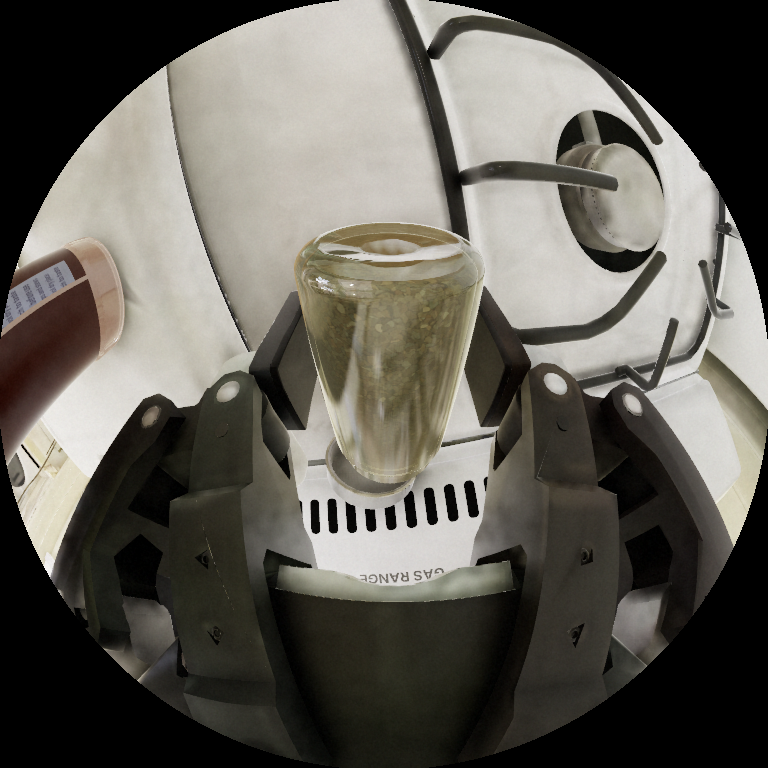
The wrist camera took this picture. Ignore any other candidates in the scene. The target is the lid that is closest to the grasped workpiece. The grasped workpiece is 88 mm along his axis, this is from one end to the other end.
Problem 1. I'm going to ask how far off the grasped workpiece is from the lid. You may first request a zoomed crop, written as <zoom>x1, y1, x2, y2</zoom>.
<zoom>190, 280, 550, 640</zoom>
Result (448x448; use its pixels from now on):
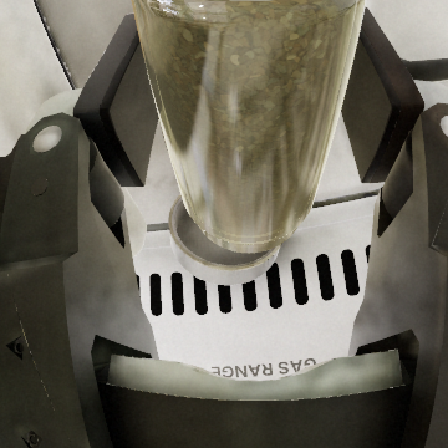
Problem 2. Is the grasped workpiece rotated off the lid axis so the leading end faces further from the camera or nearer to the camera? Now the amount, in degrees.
12° further
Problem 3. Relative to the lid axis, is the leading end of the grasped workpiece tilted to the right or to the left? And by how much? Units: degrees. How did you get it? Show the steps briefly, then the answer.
Leading end at [248, 202]
50 mm back along its center line: [249, 99]
If it were straight, that would be at [272, 79]
The difference has a component of 20.2 px to the left
At about 3.84 px/mm, that's 20.2 / 3.84 = 5.3 mm
Its back end leans asin(5.3 / 50) = 6° that way, so its leading end points to the right
Answer: 6° right
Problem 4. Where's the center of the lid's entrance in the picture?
[228, 219]
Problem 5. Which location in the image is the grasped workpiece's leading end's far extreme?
[254, 159]
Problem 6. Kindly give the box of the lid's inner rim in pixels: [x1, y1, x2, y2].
[174, 182, 280, 264]
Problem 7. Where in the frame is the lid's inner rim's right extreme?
[281, 228]
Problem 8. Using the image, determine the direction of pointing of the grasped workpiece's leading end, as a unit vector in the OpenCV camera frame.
[0.01, 0.68, 0.73]
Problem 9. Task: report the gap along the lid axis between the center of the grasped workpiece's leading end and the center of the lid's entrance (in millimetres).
11.0
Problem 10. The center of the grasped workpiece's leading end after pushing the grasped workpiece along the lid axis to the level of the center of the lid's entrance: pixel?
[244, 221]
